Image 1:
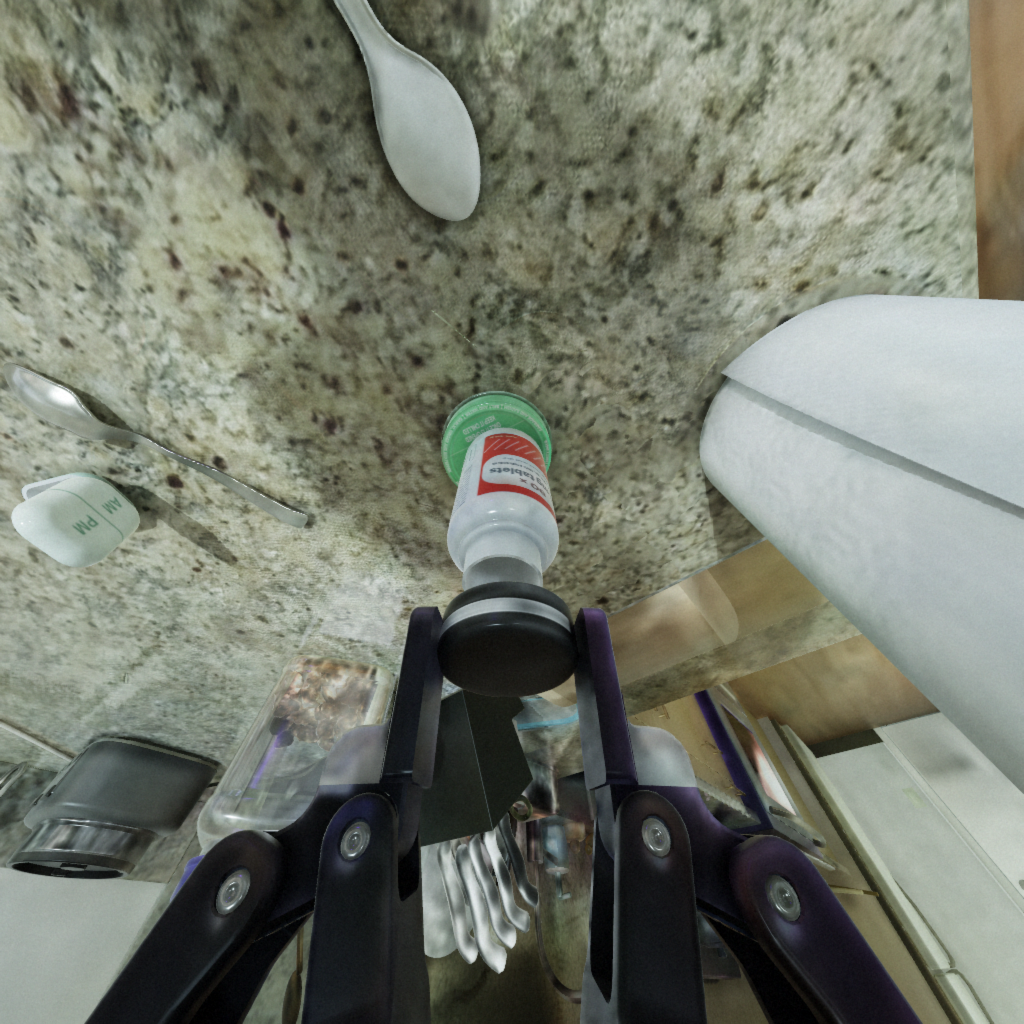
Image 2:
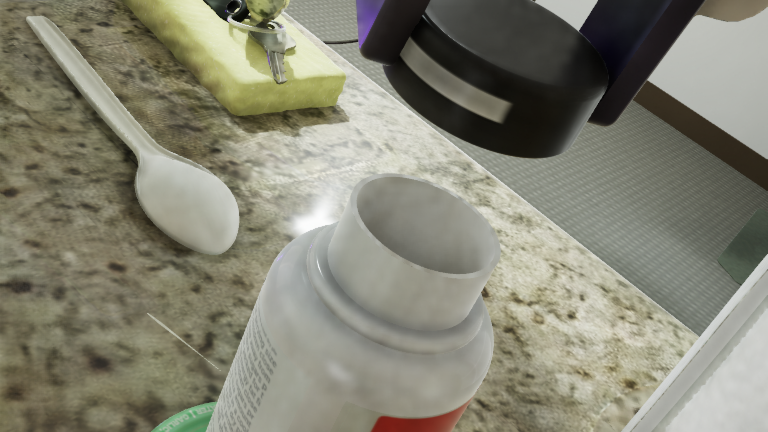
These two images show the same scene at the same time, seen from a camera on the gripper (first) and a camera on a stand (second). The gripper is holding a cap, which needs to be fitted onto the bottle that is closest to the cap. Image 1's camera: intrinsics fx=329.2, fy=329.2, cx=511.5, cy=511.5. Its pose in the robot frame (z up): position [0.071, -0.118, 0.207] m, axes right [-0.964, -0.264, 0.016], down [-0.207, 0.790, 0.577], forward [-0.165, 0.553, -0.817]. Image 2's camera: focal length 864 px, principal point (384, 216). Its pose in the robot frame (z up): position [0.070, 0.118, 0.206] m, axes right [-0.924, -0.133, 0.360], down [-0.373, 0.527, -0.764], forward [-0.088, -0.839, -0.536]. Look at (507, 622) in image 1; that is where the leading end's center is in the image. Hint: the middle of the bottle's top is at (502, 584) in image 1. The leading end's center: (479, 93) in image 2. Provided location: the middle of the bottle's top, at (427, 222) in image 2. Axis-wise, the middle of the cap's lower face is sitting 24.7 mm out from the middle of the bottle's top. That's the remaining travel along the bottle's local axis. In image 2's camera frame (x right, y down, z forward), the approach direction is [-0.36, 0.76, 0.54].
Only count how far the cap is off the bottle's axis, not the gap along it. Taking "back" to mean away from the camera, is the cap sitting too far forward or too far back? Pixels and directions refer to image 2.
too far back
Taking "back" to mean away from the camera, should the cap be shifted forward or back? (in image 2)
forward
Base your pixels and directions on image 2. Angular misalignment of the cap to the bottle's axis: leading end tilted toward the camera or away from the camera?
Away
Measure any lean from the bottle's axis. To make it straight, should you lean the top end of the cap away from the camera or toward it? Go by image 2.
away
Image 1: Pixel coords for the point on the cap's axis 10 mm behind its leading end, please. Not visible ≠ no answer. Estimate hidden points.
(507, 652)
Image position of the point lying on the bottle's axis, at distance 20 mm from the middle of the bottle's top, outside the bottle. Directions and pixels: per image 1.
(502, 628)
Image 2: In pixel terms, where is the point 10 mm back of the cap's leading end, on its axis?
(501, 49)
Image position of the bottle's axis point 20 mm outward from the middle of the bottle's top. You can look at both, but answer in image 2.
(469, 139)
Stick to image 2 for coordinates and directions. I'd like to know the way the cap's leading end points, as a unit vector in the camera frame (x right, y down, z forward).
[-0.35, 0.74, 0.57]
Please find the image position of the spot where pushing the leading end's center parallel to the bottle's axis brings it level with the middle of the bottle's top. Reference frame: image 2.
(428, 195)
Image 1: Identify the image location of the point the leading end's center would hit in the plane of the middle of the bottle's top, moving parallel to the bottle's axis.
(507, 566)
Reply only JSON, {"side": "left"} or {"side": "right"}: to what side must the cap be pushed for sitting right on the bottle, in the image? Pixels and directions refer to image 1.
{"side": "left"}
